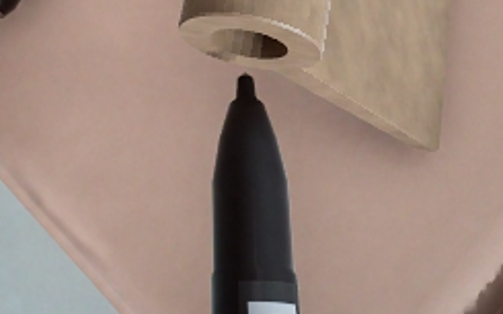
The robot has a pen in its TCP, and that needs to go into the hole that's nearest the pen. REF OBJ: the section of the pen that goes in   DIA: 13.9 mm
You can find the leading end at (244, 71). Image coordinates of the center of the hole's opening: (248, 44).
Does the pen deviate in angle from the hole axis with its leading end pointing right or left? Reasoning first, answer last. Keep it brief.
Leading end at (244, 71)
30 mm back along its center line: (251, 230)
If it were straight, that would be at (216, 228)
The difference has a component of 35.3 px right
At about 5.66 px/mm, that's 35.3 / 5.66 = 6.2 mm
Its tail end leans asin(6.2 / 30) = 12° that way, so its leading end points left
Final answer: left
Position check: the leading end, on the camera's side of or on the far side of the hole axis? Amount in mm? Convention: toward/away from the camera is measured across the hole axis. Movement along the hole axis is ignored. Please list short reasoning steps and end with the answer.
Leading end at (244, 71), hole at (248, 44)
Gap along the axis ≈ 3.3 mm
Pushed straight in, it lands at (247, 55)
Its miss has a component of 11.4 px away from the camera
Scale that way ≈ 1.7 px/mm
Offset = 11.4 / 1.7 = 6.7 mm
Final answer: 6.7 mm to the far side
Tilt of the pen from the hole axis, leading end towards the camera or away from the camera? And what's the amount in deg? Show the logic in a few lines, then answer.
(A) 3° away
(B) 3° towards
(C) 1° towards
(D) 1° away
If it were straight, the pen would be seen about 72° from end-on
It's seen about 69° from end-on
Its tail end leans 72 - 69 = 3° towards the camera, so its leading end points away from the camera
Final answer: A
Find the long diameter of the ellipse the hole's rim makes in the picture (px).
80
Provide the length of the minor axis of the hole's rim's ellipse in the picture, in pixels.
26
